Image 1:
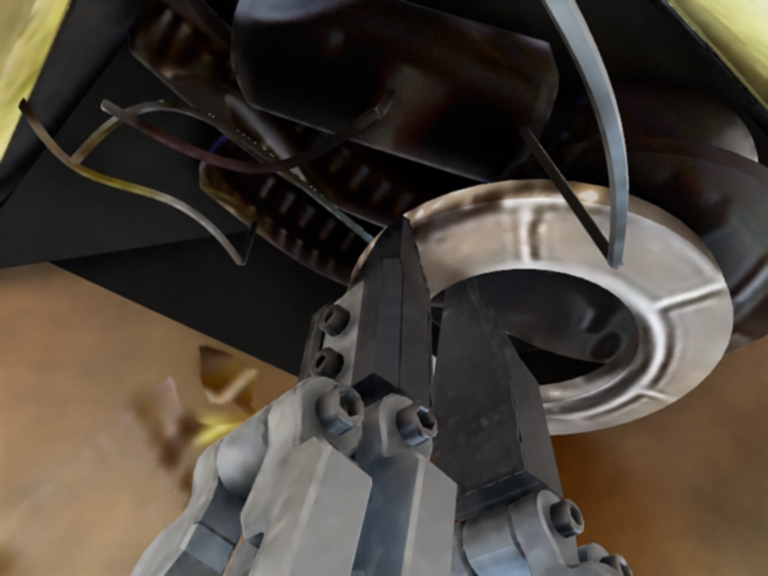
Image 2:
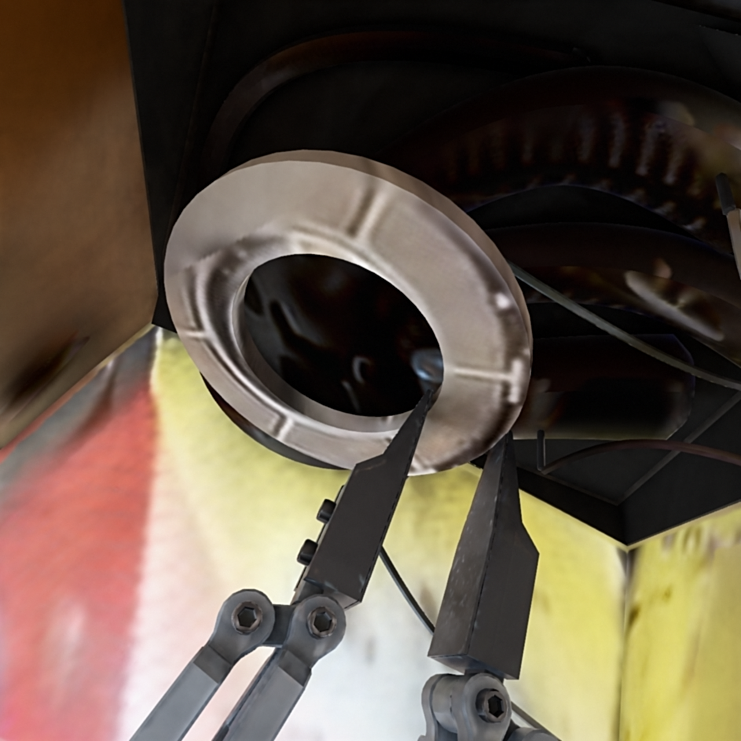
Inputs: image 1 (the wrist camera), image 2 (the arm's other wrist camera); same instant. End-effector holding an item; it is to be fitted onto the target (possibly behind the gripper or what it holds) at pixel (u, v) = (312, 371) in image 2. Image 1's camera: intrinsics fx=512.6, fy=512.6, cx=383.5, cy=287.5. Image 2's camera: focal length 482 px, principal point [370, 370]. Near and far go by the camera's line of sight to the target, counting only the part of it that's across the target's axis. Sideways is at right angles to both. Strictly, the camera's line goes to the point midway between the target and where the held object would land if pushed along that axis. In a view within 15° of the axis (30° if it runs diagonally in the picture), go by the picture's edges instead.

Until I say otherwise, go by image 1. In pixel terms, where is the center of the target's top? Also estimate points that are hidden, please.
[612, 281]

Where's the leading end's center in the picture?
[519, 327]

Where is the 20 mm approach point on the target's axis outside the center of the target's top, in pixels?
[609, 342]

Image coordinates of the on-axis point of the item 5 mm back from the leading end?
[520, 341]

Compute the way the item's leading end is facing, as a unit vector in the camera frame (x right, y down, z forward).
[0.15, -0.72, 0.67]

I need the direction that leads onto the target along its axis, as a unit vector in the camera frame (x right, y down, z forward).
[0.29, -0.78, 0.55]

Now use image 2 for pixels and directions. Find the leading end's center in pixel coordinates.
[341, 340]

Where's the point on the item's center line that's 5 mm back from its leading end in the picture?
[335, 351]

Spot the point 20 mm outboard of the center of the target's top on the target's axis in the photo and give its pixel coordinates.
[290, 406]

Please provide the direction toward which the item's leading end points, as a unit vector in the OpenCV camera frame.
[0.32, -0.65, 0.69]

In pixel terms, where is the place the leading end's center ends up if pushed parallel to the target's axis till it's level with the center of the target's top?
[353, 320]

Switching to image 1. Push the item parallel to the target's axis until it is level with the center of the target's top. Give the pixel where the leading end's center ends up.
[525, 293]

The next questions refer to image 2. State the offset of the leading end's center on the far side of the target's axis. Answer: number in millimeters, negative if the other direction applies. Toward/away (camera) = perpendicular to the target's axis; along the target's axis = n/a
-25

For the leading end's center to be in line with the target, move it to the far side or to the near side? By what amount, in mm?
Far side, 25 mm

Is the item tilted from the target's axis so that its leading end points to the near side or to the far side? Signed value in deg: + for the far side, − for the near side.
-11

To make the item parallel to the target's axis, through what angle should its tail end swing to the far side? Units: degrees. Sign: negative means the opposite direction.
-11
